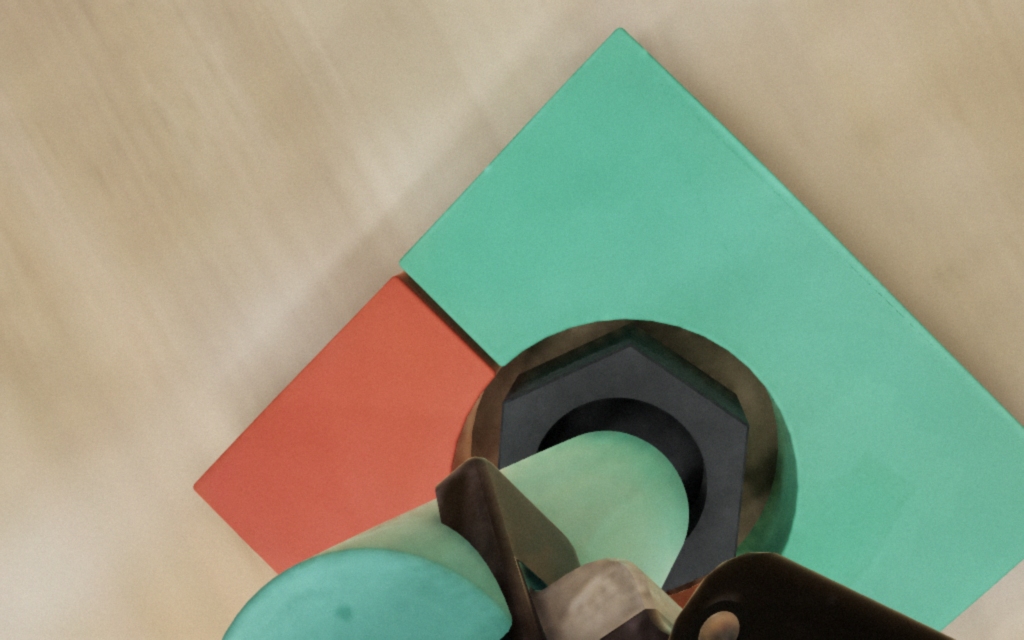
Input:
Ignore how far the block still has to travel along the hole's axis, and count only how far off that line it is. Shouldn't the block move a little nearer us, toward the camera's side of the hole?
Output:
Yes
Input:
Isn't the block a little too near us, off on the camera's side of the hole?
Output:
No
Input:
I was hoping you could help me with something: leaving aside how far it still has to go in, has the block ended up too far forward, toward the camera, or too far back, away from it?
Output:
back
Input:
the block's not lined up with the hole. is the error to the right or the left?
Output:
to the left
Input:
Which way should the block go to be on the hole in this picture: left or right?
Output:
right
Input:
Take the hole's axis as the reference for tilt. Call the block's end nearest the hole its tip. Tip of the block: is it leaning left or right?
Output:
Right.
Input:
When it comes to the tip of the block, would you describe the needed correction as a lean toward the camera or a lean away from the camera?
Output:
Toward
